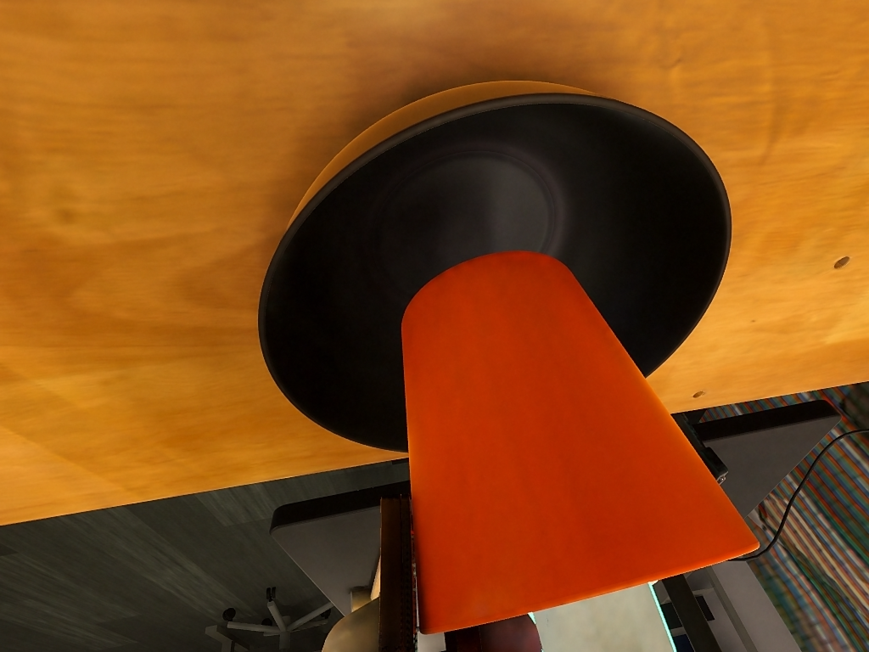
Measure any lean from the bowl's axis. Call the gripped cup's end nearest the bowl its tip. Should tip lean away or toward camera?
away
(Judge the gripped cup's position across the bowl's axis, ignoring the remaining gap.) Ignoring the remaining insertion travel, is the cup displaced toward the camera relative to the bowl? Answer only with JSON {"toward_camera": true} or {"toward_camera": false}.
{"toward_camera": true}
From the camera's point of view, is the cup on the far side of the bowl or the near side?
The near side
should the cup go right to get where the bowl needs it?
yes
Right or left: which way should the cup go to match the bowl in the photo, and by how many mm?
Right, 1 mm
